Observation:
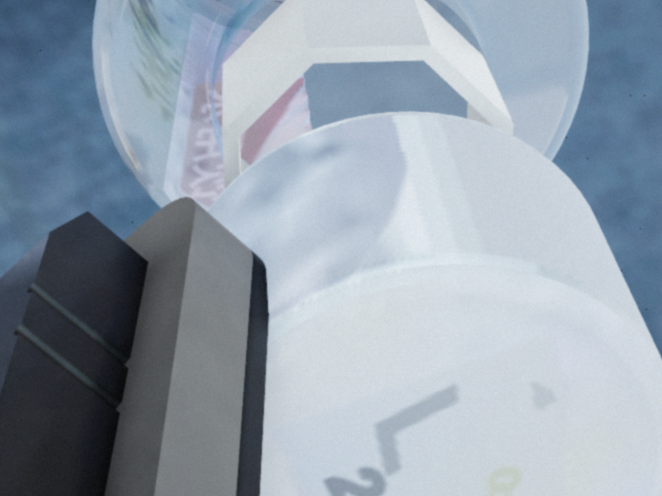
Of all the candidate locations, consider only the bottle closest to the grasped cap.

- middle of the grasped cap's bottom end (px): (390, 295)
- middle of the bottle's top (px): (369, 185)
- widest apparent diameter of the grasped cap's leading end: 430 px
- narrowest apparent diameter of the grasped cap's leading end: 351 px
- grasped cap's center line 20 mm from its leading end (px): (430, 468)
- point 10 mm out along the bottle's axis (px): (378, 234)
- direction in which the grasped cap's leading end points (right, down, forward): [-0.09, -0.52, 0.85]
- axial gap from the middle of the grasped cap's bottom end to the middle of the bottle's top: 21.0 mm
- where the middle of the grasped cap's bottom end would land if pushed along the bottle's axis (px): (370, 182)
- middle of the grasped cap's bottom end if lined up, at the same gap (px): (389, 298)

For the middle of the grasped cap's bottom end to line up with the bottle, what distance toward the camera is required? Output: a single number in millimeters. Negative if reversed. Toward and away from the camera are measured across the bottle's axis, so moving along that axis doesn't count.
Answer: -0.3

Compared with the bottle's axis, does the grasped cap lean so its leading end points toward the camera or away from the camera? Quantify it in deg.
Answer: toward, 6°

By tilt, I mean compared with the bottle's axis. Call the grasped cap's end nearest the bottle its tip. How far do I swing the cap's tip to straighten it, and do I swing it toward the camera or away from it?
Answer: 6°, away from the camera

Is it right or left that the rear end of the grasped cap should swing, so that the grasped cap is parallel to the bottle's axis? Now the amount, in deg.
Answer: left, 2°
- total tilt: 6°
